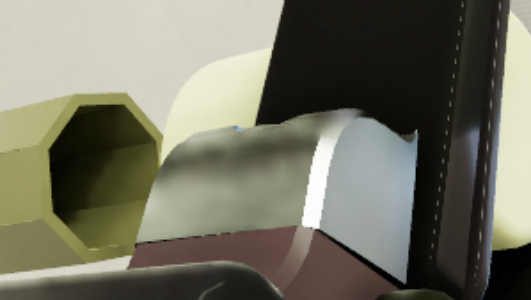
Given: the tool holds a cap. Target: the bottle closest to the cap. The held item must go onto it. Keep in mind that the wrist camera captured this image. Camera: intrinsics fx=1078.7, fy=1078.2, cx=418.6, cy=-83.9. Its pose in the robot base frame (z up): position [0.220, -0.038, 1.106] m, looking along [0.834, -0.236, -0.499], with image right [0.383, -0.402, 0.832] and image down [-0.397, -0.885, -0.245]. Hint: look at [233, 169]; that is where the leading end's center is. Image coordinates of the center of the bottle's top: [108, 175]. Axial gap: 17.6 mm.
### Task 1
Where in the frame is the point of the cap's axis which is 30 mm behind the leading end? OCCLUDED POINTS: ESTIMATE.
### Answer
[467, 125]

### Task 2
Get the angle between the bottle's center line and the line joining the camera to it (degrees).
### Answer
41.7°

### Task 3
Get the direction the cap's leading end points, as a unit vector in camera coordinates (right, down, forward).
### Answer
[-0.86, 0.25, 0.45]

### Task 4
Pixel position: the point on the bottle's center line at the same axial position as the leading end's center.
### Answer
[217, 155]

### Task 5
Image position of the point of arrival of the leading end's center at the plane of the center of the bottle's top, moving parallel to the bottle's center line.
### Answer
[124, 188]

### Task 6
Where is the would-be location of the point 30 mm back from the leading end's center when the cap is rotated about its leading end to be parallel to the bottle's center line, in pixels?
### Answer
[460, 130]

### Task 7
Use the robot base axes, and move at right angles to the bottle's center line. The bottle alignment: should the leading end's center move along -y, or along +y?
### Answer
+y

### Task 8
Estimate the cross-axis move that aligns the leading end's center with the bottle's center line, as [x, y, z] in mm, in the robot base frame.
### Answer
[-1.1, 2.7, 0.0]

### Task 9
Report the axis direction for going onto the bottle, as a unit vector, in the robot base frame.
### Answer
[0.00, 0.00, -1.00]

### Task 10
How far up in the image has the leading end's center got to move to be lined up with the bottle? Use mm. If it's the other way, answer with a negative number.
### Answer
1.8

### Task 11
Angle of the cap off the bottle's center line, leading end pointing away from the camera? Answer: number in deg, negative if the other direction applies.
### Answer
-3.1

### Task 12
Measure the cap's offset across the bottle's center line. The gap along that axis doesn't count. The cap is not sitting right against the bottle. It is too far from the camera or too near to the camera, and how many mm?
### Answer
Too far from the camera, by 2.3 mm.

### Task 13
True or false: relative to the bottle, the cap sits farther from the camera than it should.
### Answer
True
